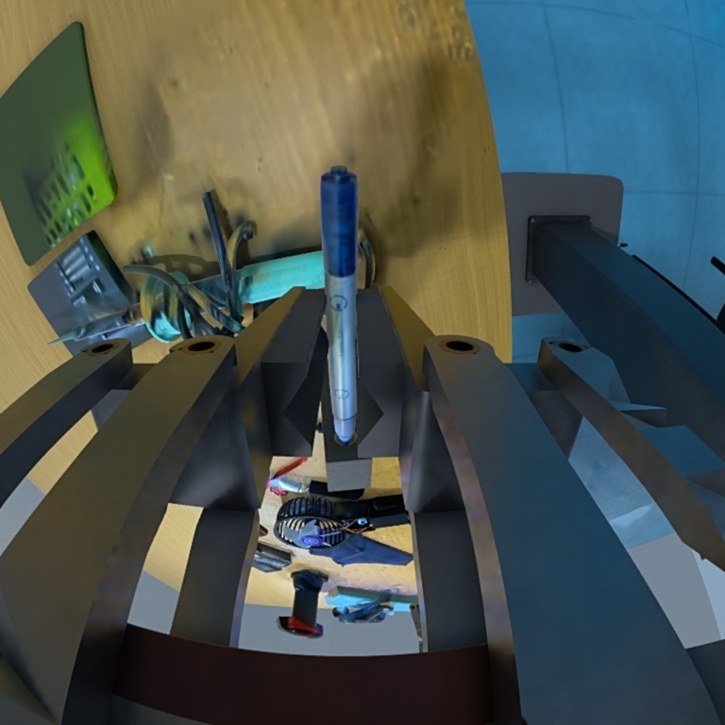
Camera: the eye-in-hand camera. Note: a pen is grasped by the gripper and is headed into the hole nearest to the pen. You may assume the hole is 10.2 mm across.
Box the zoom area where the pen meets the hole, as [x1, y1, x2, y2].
[290, 400, 390, 500]
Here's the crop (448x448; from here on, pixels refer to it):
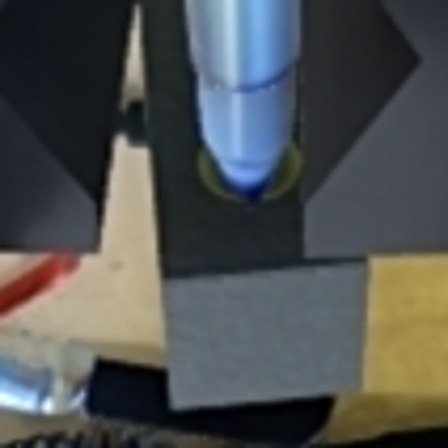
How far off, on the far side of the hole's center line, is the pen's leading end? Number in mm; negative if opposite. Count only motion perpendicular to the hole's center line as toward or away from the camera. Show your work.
Leading end at x=251, y=207, hole at x=249, y=162
Gap along the axis ≈ 0.1 mm
Pushed straight in, it lands at x=251, y=208
Its miss has a component of 46.3 px closer to the camera
Scale that way ≈ 7.07 px/mm
Offset = 46.3 / 7.07 = 6.5 mm
=> -6.5
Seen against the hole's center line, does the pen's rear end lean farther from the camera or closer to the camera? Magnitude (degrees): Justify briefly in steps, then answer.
Leading end at x=251, y=207
30 mm back along its center line: x=245, y=37
If it were straight, that would be at x=247, y=6
The difference has a component of 29.5 px closer to the camera
At about 7.55 px/mm, that's 29.5 / 7.55 = 3.9 mm
Its rear end leans asin(3.9 / 30) = 7° that way, so its leading end points farther from the camera
=> Closer, 7 deg
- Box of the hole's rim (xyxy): [203, 127, 296, 197]
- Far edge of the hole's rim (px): x=248, y=127
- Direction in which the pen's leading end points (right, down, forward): [-0.02, 0.70, 0.71]
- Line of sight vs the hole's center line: 40 deg
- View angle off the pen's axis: 31 deg
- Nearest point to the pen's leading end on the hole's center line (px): x=249, y=161
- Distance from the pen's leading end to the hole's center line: 6.6 mm
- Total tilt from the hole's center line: 8 deg
